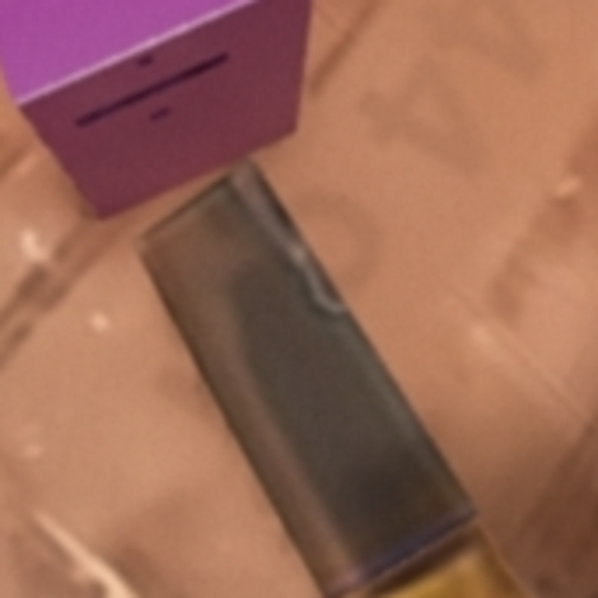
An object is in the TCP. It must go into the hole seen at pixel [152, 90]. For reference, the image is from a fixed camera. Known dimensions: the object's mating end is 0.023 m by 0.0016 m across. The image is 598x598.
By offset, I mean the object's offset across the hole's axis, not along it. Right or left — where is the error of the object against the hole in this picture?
Left
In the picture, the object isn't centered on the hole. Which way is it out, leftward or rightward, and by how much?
Leftward, 1.7 mm
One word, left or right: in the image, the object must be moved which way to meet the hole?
right
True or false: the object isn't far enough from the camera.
False
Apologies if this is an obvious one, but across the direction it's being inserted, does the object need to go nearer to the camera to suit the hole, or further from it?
nearer
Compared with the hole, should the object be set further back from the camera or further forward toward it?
Further forward
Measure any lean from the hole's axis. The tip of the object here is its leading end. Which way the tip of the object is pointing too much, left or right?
It points too much to the left.
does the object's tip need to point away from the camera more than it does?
no
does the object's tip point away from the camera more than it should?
yes
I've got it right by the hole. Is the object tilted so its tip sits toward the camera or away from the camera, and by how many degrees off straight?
Tip away from the camera, 16°
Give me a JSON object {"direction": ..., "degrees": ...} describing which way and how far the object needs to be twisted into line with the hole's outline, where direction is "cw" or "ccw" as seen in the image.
{"direction": "cw", "degrees": 16}
